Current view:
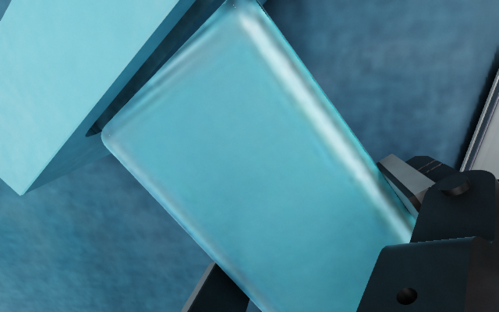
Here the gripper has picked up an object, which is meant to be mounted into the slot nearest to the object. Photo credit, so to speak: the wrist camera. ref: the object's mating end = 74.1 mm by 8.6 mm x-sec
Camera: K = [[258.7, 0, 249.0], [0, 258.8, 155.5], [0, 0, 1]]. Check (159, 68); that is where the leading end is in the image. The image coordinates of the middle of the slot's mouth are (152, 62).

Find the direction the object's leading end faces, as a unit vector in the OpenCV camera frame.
[-0.65, -0.74, -0.18]

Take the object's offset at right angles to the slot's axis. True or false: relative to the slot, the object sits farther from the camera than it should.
True

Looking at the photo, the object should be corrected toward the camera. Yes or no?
Yes

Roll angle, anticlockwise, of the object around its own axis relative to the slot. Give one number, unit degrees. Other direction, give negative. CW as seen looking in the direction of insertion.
-1

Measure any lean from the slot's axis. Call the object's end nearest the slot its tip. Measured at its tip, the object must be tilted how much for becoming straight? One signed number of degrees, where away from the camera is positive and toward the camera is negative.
+2°

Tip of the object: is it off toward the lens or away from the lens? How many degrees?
Toward the lens, 2°

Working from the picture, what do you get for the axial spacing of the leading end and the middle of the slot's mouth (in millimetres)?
2.0 mm

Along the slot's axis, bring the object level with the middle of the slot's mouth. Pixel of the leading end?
(155, 64)

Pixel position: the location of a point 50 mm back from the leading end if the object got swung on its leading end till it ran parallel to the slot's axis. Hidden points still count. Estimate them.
(258, 176)

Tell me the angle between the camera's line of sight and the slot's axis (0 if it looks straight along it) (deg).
70°
